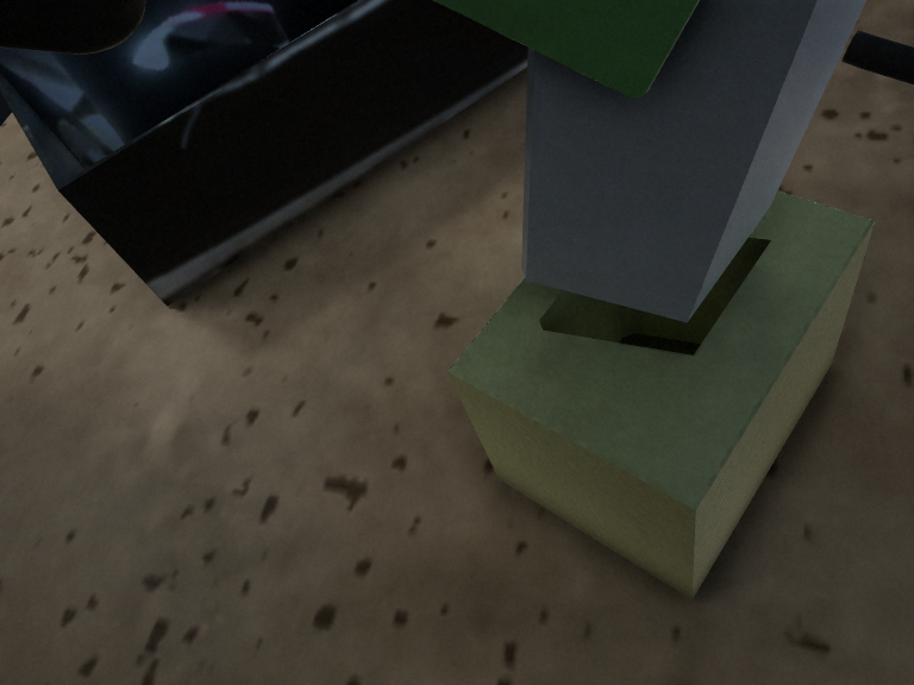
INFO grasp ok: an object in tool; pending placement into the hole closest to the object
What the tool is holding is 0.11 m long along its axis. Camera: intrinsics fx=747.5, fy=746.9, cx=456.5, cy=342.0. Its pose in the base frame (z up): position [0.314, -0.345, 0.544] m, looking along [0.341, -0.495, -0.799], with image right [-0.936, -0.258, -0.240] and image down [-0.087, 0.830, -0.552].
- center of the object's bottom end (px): x=645, y=240
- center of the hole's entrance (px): x=652, y=283
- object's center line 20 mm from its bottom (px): x=667, y=156
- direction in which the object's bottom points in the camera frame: [0.06, 0.50, 0.87]
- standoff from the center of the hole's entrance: 16.6 mm
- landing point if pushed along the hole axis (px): x=648, y=298

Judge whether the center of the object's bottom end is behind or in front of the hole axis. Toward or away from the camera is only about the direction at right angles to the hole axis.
in front

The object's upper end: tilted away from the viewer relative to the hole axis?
no

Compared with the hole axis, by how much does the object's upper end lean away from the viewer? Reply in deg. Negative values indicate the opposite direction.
-3.8

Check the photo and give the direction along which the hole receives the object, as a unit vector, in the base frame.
[0.00, 0.00, -1.00]

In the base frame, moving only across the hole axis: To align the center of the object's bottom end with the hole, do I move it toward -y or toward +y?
-y

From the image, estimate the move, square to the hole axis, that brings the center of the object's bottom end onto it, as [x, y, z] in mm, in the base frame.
[-0.2, -3.7, 0.0]

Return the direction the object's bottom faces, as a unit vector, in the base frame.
[0.20, -0.03, -0.98]
